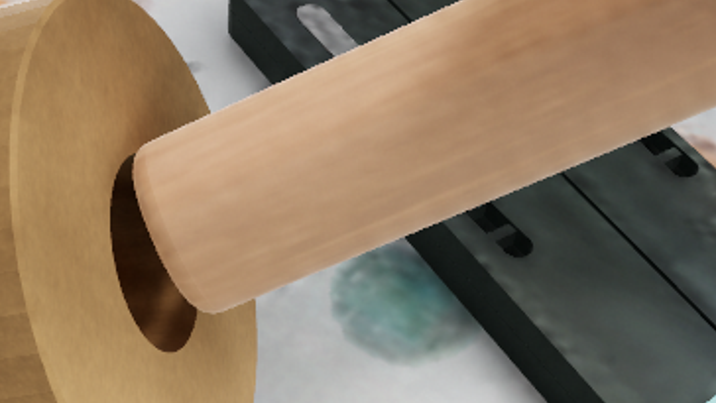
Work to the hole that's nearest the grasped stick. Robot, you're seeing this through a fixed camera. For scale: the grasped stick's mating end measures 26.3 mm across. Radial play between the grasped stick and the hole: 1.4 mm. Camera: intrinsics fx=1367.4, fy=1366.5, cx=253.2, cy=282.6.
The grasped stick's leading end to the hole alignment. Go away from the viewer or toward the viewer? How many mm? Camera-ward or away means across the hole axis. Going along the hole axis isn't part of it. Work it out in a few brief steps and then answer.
Leading end at [167, 235], hole at [157, 252]
Gap along the axis ≈ 3.1 mm
Pushed straight in, it lands at [147, 238]
Its miss has a component of 7.1 px toward the viewer
Scale that way ≈ 2.85 px/mm
Offset = 7.1 / 2.85 = 2.5 mm
So: away, 2.5 mm
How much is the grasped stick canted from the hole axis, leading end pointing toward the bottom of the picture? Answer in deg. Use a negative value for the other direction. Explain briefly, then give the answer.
Leading end at [167, 235]
50 mm back along its center line: [498, 91]
If it were straight, that would be at [517, 169]
The difference has a component of 82.9 px toward the top of the picture
At about 7.58 px/mm, that's 82.9 / 7.58 = 10.9 mm
Its tail end leans asin(10.9 / 50) = 13° that way, so its leading end points toward the bottom of the picture
So: +13
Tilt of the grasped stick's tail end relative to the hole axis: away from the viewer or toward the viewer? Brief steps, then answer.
If it were straight, the grasped stick would be seen about 67° from end-on
It's seen about 78° from end-on
Its tail end leans 78 - 67 = 11° away from the viewer, so its leading end points toward the viewer
So: away
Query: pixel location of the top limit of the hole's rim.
[138, 152]
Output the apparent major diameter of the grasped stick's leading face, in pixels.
177 px
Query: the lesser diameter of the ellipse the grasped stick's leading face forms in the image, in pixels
37 px
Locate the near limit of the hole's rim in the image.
[114, 261]
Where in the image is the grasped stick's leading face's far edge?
[186, 235]
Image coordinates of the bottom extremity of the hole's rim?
[175, 351]
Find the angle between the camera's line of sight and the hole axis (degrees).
66°
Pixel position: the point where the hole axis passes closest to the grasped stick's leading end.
[176, 249]
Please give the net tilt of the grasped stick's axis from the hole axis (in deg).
17°
